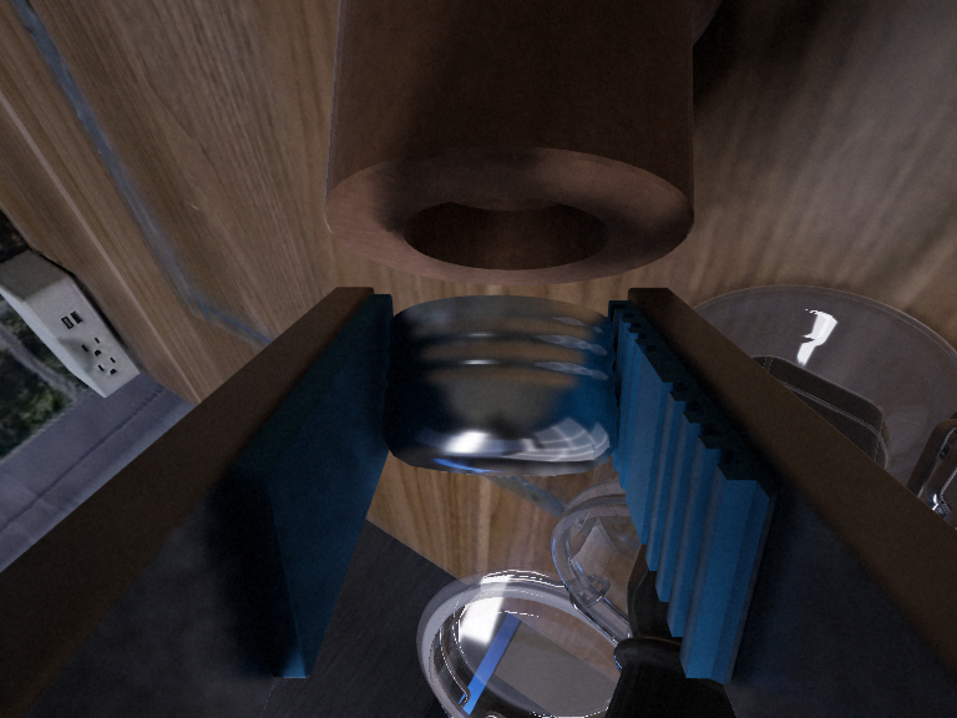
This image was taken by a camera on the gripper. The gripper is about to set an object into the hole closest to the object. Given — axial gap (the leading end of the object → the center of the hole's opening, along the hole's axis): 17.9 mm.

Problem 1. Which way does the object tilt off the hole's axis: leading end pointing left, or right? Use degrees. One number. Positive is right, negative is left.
0
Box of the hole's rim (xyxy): [402, 196, 609, 270]
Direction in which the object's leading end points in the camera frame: [0.04, -0.97, 0.23]
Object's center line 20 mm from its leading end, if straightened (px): (497, 467)
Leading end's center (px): (501, 333)
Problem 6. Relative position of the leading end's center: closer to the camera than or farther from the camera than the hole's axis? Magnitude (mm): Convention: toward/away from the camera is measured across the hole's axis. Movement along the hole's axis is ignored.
Closer, 9.1 mm
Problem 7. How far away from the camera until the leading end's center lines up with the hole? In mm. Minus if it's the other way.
9.1
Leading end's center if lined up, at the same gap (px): (501, 342)
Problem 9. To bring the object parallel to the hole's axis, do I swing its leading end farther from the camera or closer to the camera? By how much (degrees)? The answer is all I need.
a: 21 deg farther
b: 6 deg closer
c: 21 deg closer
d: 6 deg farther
b
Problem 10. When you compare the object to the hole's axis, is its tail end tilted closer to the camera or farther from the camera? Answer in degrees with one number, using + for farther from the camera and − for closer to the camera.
-6
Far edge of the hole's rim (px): (504, 270)
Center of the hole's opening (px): (505, 240)
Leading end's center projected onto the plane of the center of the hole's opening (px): (505, 220)
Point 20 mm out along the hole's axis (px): (501, 355)
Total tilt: 6 deg
